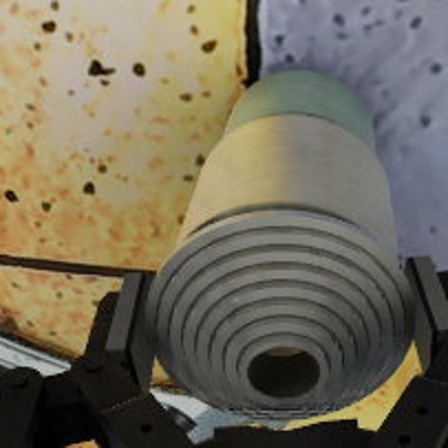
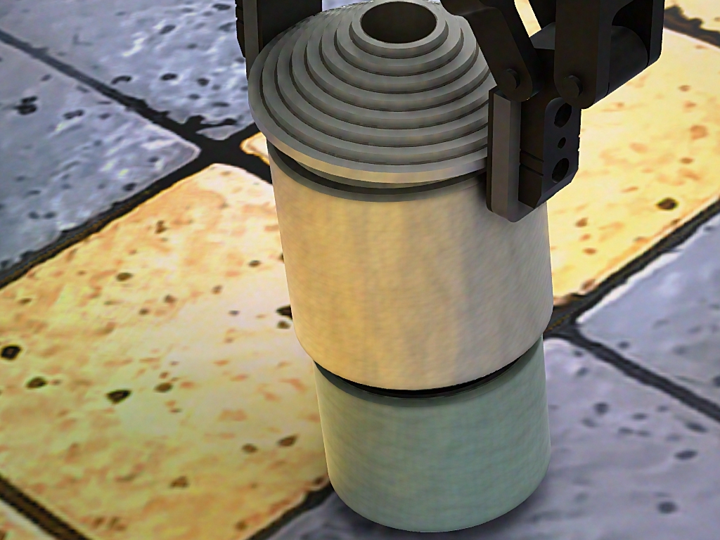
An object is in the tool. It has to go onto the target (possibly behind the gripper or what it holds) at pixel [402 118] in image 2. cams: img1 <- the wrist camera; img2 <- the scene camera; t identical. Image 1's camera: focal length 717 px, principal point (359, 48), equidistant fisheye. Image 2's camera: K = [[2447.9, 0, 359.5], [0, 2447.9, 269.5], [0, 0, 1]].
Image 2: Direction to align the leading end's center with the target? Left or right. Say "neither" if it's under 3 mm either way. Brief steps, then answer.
Leading end at (399, 93), target at (402, 118)
Gap along the axis ≈ 7.5 mm
Pushed straight on, it lands at (401, 118)
Its miss has a component of 0.7 px left
Scale that way ≈ 3.99 px/mm
Offset = 0.7 / 3.99 = 0.2 mm
=> neither

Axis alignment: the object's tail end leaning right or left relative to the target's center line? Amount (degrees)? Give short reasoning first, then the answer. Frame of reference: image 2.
Leading end at (399, 93)
20 mm back along its center line: (398, 25)
If it were straight, that would be at (391, 23)
The difference has a component of 6.8 px right
At about 4.1 px/mm, that's 6.8 / 4.1 = 1.7 mm
Its tail end leans asin(1.7 / 20) = 5° that way, so its leading end points left
=> right, 5°

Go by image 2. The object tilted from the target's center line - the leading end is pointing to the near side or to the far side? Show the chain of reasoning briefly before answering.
Leading end at (399, 93)
20 mm back along its center line: (398, 25)
If it were straight, that would be at (391, 23)
The difference has a component of 2.2 px to the near side
At about 2.1 px/mm, that's 2.2 / 2.1 = 1.0 mm
Its tail end leans asin(1.0 / 20) = 3° that way, so its leading end points to the far side
=> far side
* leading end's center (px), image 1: (281, 322)
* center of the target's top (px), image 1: (283, 306)
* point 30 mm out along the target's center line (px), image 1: (276, 378)
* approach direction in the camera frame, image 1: [-0.03, -0.32, 0.95]
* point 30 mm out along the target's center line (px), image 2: (391, 15)
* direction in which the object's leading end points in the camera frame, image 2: [0.02, 0.77, 0.63]
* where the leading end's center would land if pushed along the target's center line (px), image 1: (282, 306)

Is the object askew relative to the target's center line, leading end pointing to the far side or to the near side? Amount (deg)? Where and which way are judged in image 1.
far side, 2°

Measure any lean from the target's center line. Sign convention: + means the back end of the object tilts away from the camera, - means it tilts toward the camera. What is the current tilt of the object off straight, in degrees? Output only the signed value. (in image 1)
-2
